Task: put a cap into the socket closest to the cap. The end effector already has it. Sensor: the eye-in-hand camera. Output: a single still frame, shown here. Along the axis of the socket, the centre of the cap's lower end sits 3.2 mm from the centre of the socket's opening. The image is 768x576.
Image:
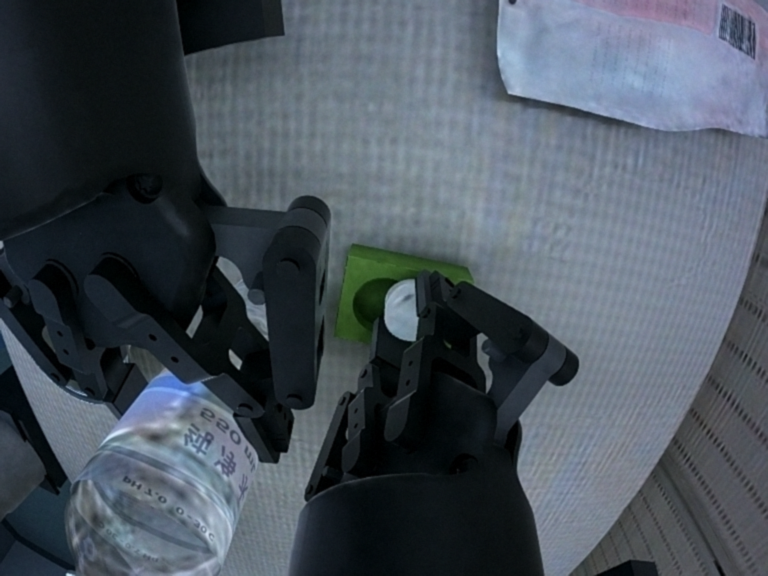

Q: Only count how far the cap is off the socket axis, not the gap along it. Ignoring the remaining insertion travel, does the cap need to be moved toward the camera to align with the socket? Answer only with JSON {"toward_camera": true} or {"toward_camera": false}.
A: {"toward_camera": false}

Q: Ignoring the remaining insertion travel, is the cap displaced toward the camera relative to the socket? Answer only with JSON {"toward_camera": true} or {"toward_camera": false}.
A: {"toward_camera": true}

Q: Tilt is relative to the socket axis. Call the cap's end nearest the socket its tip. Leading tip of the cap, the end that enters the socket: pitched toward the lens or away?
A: Toward the lens

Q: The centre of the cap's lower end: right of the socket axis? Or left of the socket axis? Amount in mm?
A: Right, 16 mm

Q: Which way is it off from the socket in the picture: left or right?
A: Right

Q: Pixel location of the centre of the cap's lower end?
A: (412, 302)

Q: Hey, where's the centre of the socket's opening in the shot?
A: (384, 307)

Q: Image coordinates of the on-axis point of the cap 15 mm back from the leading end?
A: (413, 318)

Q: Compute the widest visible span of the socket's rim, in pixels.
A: 63 px

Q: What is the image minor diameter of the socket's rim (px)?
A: 56 px

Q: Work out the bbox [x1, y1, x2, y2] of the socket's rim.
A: [352, 277, 415, 334]

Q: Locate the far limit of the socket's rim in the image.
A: (384, 334)

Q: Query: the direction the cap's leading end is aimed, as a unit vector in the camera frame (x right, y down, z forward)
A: [0.04, -0.52, 0.85]

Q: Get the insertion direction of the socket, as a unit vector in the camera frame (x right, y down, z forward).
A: [0.04, -0.39, 0.92]

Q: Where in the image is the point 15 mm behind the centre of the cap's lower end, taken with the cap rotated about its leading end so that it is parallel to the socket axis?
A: (413, 315)

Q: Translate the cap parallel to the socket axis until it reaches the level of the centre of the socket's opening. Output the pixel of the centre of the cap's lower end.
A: (412, 300)

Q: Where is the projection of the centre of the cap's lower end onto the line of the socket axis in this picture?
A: (383, 309)

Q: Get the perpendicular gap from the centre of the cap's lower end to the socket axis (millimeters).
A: 17 mm
